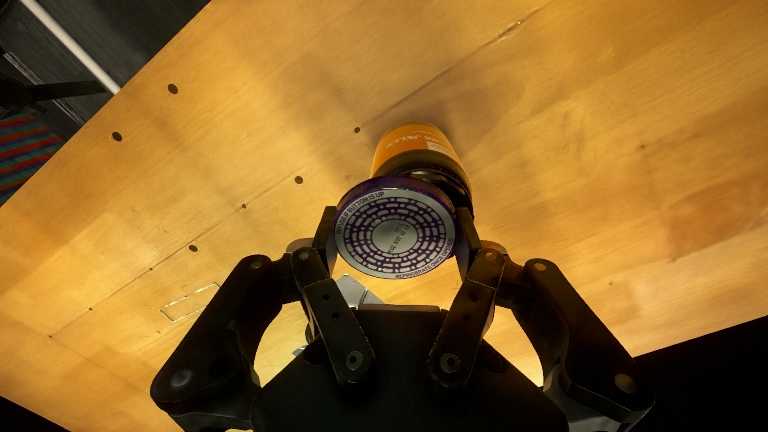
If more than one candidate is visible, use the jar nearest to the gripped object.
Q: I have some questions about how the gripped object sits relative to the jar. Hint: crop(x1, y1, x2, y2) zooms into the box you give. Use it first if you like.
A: crop(210, 90, 510, 390)
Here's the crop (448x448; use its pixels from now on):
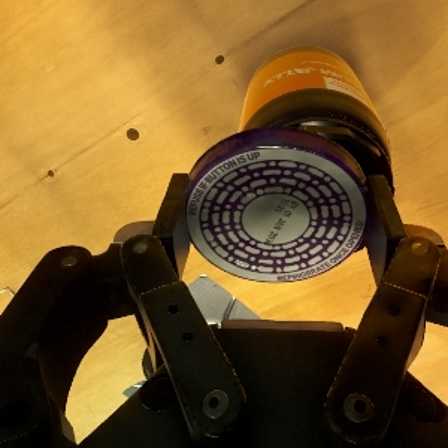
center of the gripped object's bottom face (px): (275, 205)
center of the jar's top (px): (317, 202)
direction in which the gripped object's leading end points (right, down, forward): [0.02, -0.62, 0.79]
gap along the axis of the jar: 1.13 cm
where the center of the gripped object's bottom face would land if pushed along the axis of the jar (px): (275, 190)
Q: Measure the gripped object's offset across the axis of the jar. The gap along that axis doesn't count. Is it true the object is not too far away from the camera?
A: Yes
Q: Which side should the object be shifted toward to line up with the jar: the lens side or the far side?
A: the far side
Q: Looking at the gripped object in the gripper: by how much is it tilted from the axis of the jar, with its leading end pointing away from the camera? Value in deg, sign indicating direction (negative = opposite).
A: -9.7
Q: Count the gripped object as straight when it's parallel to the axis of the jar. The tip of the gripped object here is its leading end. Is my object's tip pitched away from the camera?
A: No.
